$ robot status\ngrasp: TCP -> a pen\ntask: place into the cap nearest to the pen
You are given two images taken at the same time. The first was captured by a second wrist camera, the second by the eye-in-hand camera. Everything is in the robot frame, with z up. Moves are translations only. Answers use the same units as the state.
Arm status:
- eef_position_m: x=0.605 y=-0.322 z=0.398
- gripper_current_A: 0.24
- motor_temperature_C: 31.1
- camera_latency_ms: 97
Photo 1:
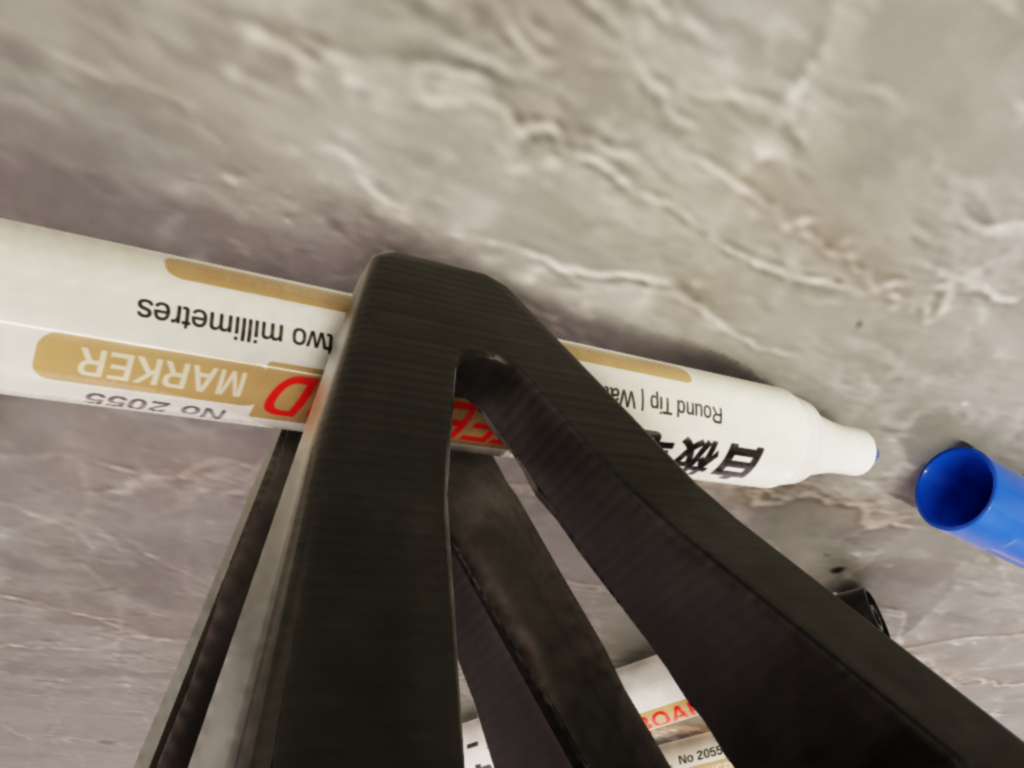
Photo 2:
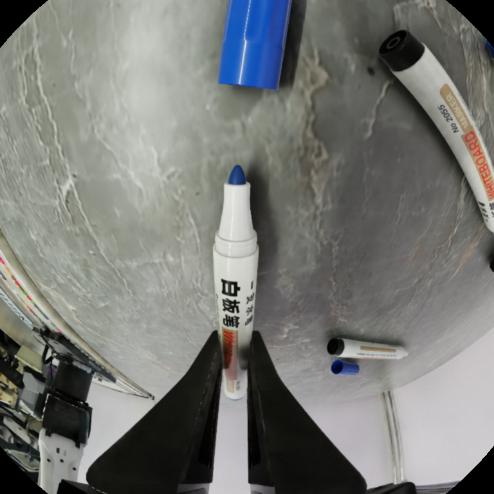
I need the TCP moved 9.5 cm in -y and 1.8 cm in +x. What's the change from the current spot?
x=0.018 y=-0.095 z=0.000
